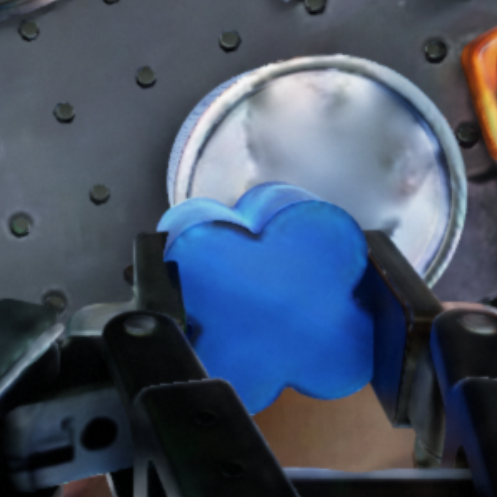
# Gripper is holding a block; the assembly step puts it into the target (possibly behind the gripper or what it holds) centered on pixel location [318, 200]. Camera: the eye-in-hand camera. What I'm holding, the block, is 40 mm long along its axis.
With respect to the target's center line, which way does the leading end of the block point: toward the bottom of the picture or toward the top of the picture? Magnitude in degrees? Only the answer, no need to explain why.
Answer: 0°

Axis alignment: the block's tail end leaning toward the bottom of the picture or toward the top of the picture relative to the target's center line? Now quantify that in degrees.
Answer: 0°

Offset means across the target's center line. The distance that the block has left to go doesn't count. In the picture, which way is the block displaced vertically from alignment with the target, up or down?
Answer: Down

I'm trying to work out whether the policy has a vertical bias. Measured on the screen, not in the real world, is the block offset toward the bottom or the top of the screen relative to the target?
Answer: Bottom

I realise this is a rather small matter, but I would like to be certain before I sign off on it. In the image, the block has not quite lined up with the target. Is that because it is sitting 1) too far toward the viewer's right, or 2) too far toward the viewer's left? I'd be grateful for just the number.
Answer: 2

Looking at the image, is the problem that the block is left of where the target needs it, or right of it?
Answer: It's left of it.

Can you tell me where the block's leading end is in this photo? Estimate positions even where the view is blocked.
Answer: (243, 269)

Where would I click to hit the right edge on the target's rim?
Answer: (450, 201)

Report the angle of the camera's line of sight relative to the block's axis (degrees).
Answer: 13°

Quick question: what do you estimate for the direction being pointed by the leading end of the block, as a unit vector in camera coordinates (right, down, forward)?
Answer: [0.05, -0.14, 0.99]

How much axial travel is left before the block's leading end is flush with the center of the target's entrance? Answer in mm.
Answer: Can't tell exactly from nearly end-on: probably 0 to 17 mm. A side view would settle it.

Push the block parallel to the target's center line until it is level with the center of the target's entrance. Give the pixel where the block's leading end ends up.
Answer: (242, 267)

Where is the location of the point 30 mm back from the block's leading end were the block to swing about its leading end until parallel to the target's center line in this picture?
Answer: (263, 300)
